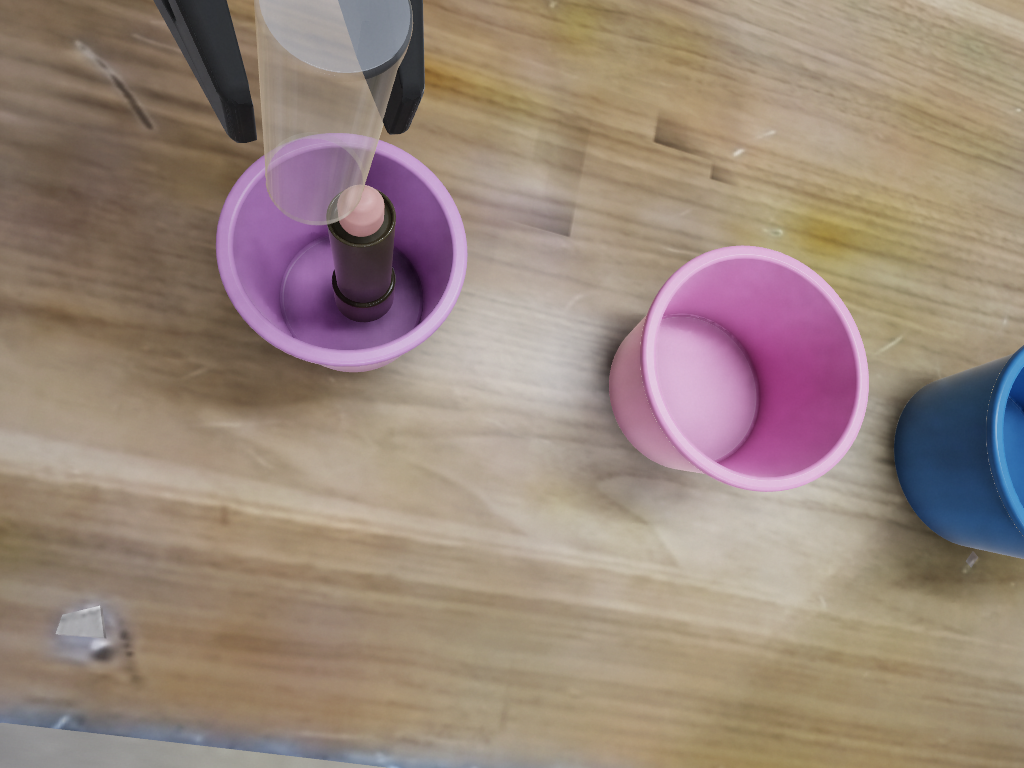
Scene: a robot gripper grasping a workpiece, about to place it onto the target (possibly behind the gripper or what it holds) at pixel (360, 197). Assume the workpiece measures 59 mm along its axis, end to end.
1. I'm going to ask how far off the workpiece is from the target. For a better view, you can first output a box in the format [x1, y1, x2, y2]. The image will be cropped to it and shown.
[260, 80, 440, 260]
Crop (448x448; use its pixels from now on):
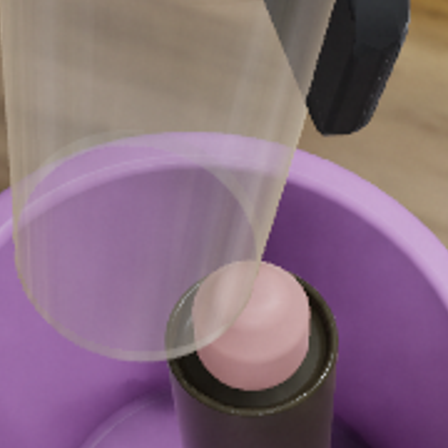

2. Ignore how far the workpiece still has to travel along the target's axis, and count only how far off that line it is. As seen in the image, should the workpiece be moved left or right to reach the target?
Right

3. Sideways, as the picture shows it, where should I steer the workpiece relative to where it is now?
Further right
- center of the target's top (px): (250,291)

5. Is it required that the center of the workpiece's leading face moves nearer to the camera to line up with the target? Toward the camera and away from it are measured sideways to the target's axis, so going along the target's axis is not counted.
yes

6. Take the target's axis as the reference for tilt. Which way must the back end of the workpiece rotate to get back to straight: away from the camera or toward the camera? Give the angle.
Away from the camera, 7°

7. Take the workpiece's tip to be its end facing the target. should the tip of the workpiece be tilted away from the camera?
no
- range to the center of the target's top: 14.8 cm
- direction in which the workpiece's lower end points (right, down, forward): [-0.33, 0.07, 0.94]
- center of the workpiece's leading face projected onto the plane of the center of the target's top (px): (140,262)
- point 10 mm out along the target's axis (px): (246,236)
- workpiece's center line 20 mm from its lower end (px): (148,152)
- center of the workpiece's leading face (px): (138,252)

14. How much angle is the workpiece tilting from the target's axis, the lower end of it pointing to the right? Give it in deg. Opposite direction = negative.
-7

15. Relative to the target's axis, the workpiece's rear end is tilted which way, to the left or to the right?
right
